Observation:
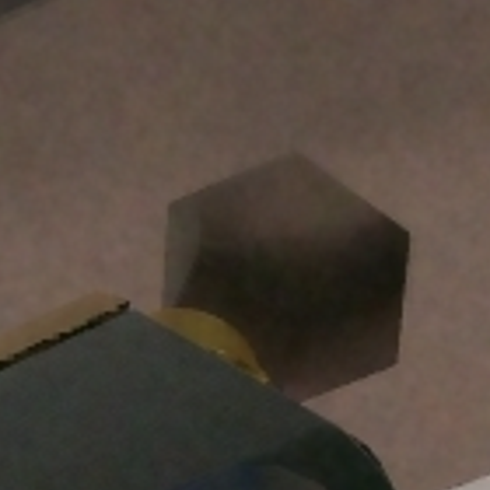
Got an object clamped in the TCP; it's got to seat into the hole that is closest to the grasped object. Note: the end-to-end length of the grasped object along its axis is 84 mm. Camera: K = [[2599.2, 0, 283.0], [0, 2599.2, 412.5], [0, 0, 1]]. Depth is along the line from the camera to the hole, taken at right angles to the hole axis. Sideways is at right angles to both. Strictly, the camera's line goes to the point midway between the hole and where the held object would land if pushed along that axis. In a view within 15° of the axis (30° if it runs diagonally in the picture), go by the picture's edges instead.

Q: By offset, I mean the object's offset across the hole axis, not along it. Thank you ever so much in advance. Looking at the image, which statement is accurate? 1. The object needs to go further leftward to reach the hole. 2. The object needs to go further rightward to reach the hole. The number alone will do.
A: 2
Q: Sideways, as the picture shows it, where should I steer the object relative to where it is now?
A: Further right
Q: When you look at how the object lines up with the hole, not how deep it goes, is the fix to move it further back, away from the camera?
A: Yes
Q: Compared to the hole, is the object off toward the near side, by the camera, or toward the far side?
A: Toward the near side, 1.8 mm.
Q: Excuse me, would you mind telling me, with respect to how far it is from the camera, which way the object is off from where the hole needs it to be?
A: Too near the camera
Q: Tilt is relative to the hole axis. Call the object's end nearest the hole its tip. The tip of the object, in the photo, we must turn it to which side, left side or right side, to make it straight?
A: right
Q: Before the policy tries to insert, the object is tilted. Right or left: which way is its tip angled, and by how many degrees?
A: Left, 7.6 degrees
